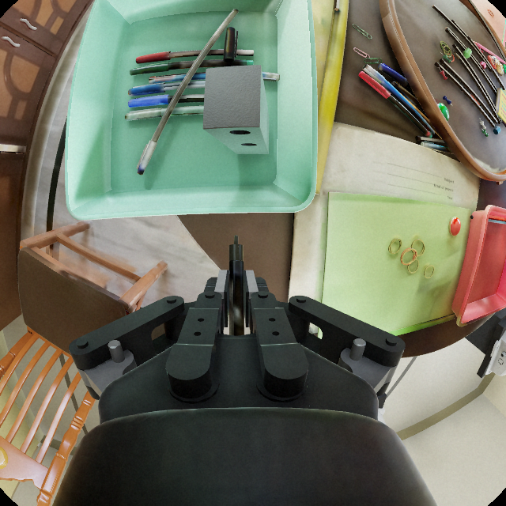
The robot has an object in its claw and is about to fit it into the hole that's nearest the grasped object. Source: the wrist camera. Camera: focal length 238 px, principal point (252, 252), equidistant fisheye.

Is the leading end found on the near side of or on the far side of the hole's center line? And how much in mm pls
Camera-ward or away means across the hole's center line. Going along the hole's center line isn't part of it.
Unclear from this view: somewhere between 6.0 mm to the near side and 7.0 mm to the far side. A closer look or another angle would help.
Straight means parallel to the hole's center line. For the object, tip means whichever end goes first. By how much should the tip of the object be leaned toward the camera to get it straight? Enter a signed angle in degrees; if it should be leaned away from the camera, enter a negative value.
24.8°
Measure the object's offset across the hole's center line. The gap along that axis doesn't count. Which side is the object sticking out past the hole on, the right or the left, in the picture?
left
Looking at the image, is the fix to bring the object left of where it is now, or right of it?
The fix is to bring it right.
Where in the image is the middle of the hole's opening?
(240, 132)
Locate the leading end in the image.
(236, 234)
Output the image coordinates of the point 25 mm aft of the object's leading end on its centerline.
(236, 271)
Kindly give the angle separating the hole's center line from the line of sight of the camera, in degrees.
77.1
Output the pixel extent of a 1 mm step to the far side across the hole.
0.3
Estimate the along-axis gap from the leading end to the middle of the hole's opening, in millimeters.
68.3
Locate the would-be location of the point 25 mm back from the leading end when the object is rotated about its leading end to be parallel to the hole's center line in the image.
(236, 269)
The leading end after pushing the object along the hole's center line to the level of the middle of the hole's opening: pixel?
(237, 133)
